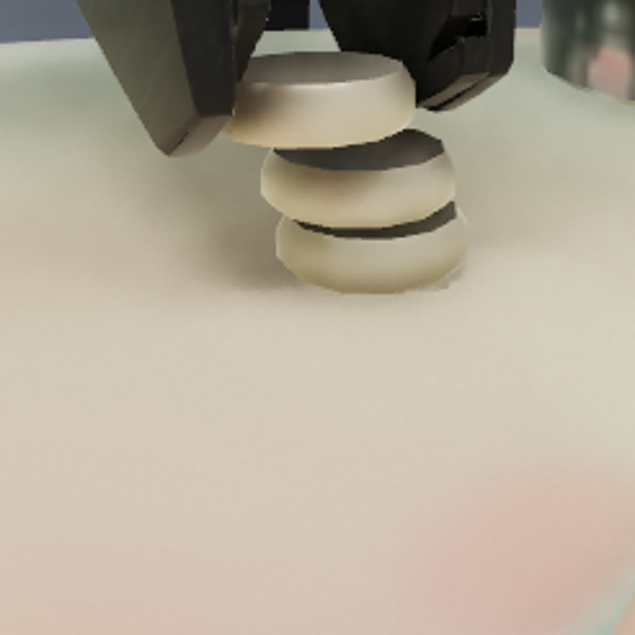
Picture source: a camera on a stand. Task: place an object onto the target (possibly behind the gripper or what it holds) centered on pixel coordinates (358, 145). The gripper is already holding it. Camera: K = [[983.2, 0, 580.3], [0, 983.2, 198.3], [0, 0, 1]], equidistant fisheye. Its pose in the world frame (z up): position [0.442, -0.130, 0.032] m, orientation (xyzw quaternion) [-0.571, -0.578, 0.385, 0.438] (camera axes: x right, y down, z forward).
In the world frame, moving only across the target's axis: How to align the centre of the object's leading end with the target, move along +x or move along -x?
-x
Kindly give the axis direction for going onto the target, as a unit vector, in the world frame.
[0.00, 0.00, -1.00]
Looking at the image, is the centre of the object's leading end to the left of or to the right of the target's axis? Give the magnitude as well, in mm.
3.7 mm left
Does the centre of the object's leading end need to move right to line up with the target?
yes
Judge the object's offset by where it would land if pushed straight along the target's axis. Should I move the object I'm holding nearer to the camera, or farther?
I should move it farther.
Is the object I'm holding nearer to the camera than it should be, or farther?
It's nearer than it should be.
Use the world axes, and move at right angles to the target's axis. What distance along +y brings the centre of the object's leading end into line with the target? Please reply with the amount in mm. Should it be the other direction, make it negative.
2.9
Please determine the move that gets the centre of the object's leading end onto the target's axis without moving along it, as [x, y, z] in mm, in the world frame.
[-4.5, 2.9, 0.0]
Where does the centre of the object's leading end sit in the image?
(312, 123)
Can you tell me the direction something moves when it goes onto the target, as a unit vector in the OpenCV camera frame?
[-0.07, 0.95, 0.32]
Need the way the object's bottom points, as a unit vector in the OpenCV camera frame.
[-0.05, 0.95, 0.30]
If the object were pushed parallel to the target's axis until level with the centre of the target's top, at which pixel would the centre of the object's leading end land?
(312, 160)
